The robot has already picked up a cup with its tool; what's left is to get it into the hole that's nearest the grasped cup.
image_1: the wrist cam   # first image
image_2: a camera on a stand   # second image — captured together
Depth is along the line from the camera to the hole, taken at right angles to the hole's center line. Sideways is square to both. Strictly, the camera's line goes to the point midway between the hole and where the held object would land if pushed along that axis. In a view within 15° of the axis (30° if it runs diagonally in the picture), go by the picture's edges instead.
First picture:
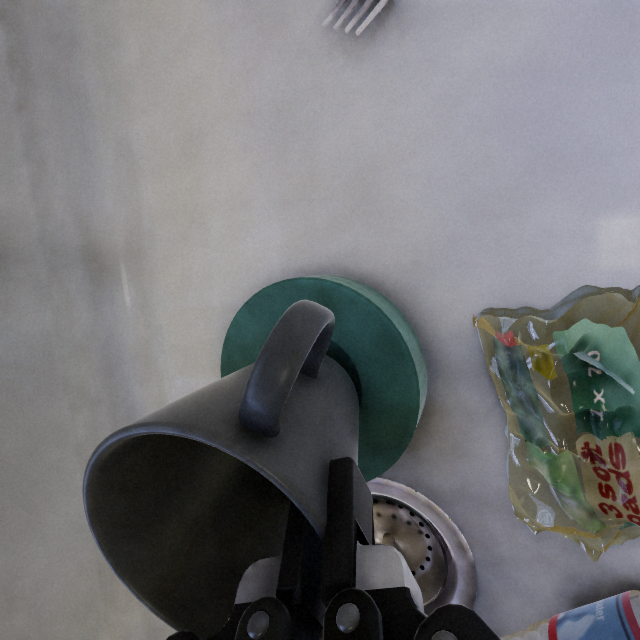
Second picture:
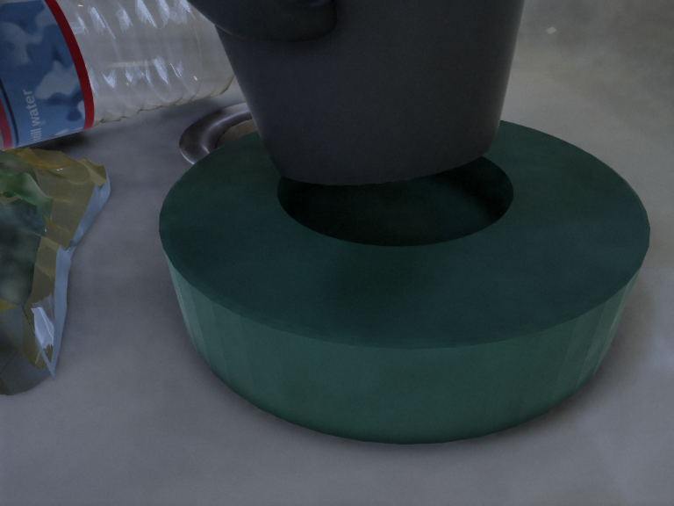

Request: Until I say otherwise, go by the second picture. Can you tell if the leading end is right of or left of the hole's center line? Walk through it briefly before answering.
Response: Leading end at (381, 153), hole at (392, 181)
Gap along the axis ≈ 7.5 mm
Pushed straight in, it lands at (381, 178)
Its miss has a component of 11.5 px left
Scale that way ≈ 3.66 px/mm
Offset = 11.5 / 3.66 = 3.1 mm
So: Left
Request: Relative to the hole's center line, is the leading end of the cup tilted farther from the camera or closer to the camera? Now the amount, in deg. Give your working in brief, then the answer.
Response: If it were straight, the cup would be seen about 67° from end-on
It's seen about 76° from end-on
Its back end leans 76 - 67 = 9° farther from the camera, so its leading end points closer to the camera
So: 9 degrees closer
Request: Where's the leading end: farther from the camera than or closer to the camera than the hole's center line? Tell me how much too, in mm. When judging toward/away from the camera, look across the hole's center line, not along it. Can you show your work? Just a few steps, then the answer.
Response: The second picture: leading end at (381, 153), hole at (392, 181)
The first picture: leading end at (307, 395), hole at (308, 386)
Let g be the gap along the axis, d the offset away from the second picture's camera, and s the offset to the right in the second picture
s ≈ -3.1 mm
In the second picture it looks 7.5 mm out along the axis: 0.89 g + 0.45 d + 0.01 s = 7.5
In the first picture it looks 3.5 mm across the axis (down is positive): 0.7 d - 0.71 s = 3.5
Solving: g = 7.5 mm, d = 1.9 mm
So: 1.9 mm farther
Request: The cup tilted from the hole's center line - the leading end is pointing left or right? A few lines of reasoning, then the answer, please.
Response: Leading end at (381, 153)
30 mm back along its center line: (369, 31)
If it were straight, that would be at (383, 32)
The difference has a component of 14.0 px left
At about 4.23 px/mm, that's 14.0 / 4.23 = 3.3 mm
Its back end leans asin(3.3 / 30) = 6° that way, so its leading end points right
So: Right
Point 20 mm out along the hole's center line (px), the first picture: (291, 398)
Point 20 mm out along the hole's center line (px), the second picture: (394, 109)
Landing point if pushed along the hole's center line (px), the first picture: (313, 391)
